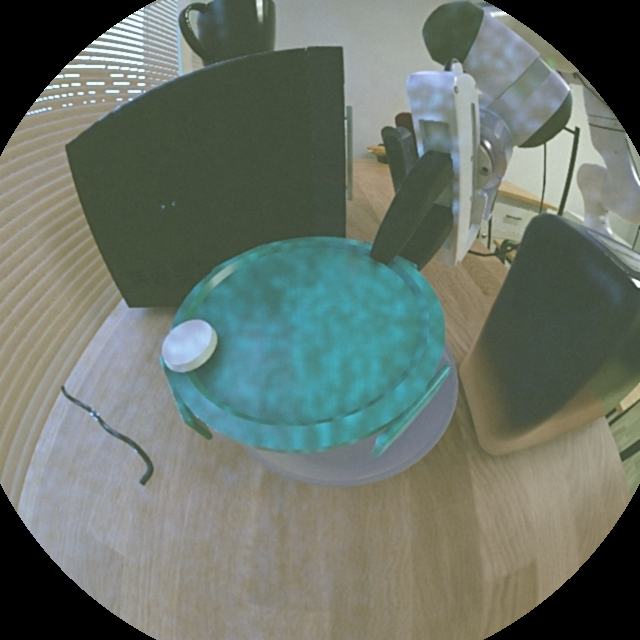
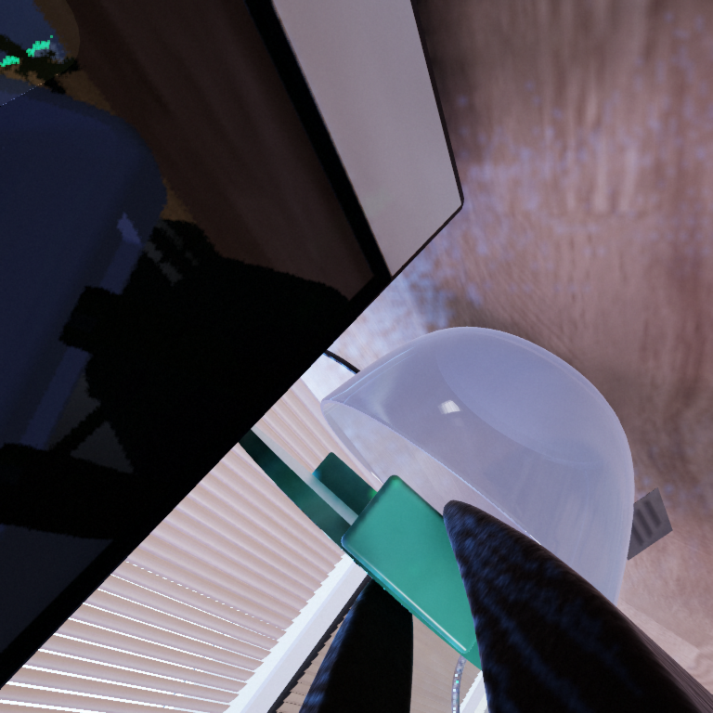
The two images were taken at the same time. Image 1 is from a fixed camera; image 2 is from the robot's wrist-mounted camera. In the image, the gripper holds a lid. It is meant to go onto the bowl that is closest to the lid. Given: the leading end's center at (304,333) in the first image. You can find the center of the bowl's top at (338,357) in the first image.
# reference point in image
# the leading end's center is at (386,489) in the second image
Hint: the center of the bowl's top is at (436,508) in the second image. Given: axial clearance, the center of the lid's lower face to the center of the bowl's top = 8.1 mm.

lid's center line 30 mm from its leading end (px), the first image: (297,292)
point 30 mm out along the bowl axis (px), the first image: (338,318)
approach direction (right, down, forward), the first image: [0.04, 0.73, 0.68]
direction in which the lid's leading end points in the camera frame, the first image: [0.07, 0.70, 0.71]
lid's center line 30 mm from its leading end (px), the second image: (342,546)
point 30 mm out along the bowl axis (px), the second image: (394,567)
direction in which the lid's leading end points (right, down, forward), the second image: [0.65, -0.72, 0.26]
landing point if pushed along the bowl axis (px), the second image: (397,475)
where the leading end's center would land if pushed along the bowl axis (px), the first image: (305,343)
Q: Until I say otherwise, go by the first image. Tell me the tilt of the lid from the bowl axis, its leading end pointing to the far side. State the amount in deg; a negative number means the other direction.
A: 3
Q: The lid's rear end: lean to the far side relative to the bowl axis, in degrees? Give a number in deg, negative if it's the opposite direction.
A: -3
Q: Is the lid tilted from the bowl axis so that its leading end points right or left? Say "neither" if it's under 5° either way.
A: neither
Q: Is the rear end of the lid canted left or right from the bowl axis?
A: left
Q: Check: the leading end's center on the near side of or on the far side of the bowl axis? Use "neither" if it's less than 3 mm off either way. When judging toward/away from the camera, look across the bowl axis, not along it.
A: far side
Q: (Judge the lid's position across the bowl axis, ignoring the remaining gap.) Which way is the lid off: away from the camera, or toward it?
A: away
